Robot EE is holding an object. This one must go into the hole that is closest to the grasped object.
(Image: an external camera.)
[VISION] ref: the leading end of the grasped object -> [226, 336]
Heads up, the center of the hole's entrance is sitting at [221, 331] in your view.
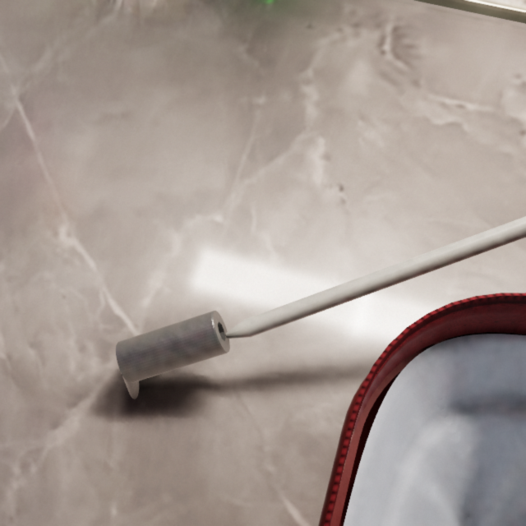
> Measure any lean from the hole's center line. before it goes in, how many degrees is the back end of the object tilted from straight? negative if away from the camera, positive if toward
-3°

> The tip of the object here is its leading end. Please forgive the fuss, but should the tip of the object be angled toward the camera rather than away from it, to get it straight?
No

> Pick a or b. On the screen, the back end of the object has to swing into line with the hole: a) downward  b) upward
a

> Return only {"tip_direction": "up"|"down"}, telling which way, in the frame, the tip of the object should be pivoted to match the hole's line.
{"tip_direction": "up"}

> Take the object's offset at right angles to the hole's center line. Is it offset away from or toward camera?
Away
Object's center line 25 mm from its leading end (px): [293, 311]
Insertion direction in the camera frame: [-0.93, 0.31, 0.18]
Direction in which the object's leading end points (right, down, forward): [-0.93, 0.35, 0.13]

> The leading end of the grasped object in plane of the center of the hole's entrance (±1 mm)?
Yes
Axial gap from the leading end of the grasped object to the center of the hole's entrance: 0.000 m
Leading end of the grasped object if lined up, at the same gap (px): [221, 331]
